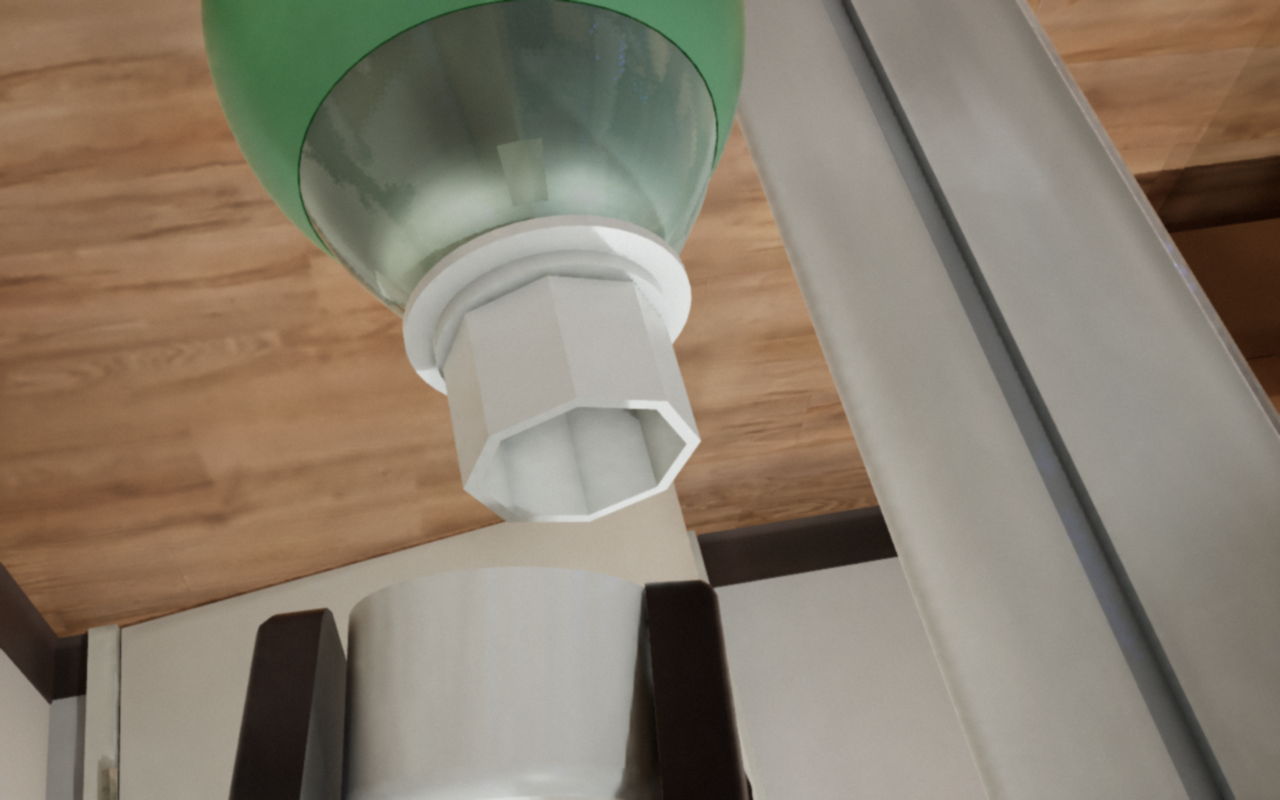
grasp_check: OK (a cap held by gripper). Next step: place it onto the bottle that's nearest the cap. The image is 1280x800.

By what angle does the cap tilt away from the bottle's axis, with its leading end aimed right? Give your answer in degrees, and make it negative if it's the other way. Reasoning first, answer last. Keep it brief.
Leading end at (507, 618)
10 mm back along its center line: (509, 722)
If it were straight, that would be at (524, 716)
The difference has a component of 16.5 px left
At about 10.87 px/mm, that's 16.5 / 10.87 = 1.5 mm
Its rear end leans asin(1.5 / 10) = 9° that way, so its leading end points right
Final answer: 9
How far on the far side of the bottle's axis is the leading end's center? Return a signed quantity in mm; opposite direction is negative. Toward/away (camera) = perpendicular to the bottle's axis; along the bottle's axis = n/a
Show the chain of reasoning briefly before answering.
Leading end at (507, 618), bottle at (584, 465)
Gap along the axis ≈ 14.0 mm
Pushed straight on, it lands at (486, 494)
Its miss has a component of 9.1 px to the far side
Scale that way ≈ 4.92 px/mm
Offset = 9.1 / 4.92 = 1.8 mm
Final answer: 1.8
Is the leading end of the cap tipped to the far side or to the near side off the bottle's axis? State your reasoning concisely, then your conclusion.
If it were straight, the cap would be seen about 66° from end-on
It's seen about 73° from end-on
Its rear end leans 73 - 66 = 7° to the far side, so its leading end points to the near side
Final answer: Near side
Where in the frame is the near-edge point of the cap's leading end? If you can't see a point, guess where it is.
(487, 567)
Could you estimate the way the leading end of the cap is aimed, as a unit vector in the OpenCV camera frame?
[-0.06, -0.89, 0.45]
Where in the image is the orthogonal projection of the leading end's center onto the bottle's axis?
(611, 588)
